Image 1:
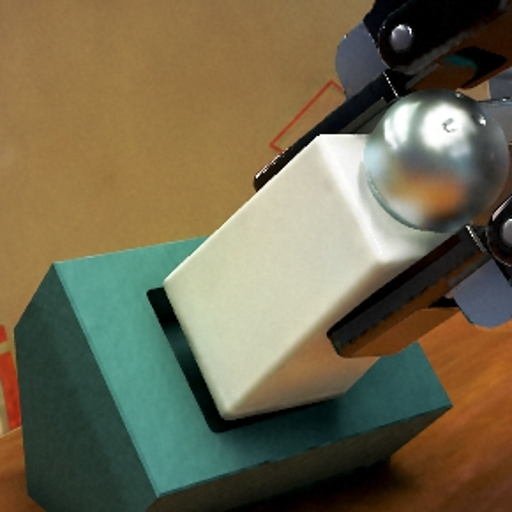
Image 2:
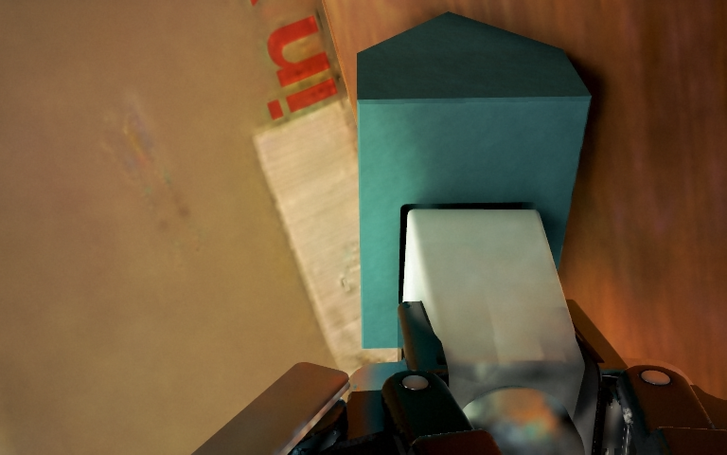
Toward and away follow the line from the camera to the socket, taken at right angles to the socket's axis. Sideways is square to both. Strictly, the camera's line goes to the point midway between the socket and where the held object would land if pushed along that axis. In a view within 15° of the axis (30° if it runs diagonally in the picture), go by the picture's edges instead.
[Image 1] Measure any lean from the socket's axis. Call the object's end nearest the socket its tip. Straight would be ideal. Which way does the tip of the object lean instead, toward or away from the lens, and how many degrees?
Toward the lens, 3.9°
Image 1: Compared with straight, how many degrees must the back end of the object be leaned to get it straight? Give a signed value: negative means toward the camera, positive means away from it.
-3.9°
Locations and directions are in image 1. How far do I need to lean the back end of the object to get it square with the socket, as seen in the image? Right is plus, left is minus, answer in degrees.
-2.5°
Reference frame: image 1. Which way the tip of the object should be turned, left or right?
It should be turned to the right.
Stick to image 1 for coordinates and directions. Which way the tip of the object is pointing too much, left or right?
It points too much to the left.
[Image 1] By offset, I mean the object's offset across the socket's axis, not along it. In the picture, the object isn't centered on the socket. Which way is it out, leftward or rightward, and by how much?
Rightward, 0.6 mm
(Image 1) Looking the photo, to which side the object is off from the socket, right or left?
Right
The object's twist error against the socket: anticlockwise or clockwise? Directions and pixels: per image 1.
The twist error is clockwise.
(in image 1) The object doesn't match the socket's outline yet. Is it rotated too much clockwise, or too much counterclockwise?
It's rotated too much clockwise.
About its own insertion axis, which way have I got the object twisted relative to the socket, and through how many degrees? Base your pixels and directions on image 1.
Clockwise, through 1.6 degrees.
